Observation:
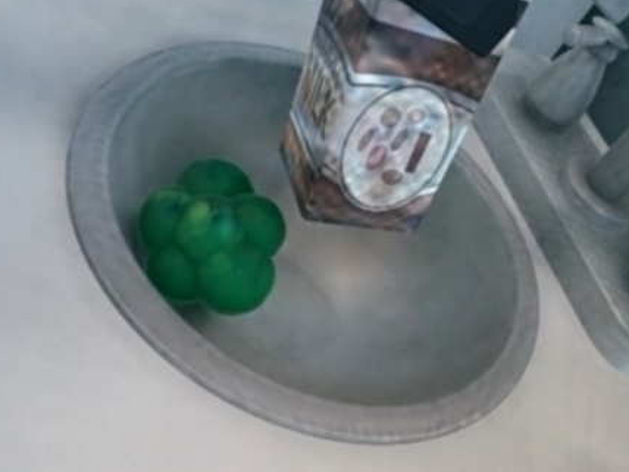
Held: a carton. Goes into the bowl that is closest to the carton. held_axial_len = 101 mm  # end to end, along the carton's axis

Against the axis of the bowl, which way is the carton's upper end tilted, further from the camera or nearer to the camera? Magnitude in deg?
further, 9 degrees
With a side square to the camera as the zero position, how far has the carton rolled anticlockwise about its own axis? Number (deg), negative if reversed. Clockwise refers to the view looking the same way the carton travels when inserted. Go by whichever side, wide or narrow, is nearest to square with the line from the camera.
26
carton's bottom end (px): x=346, y=190
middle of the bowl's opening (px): x=341, y=208
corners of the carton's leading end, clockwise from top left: x=278, y=147, x=381, y=165, x=416, y=234, x=302, y=220
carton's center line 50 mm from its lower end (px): x=405, y=36
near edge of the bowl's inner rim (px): x=246, y=364
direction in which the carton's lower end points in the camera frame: [-0.36, 0.70, 0.62]
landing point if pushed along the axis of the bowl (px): x=338, y=204
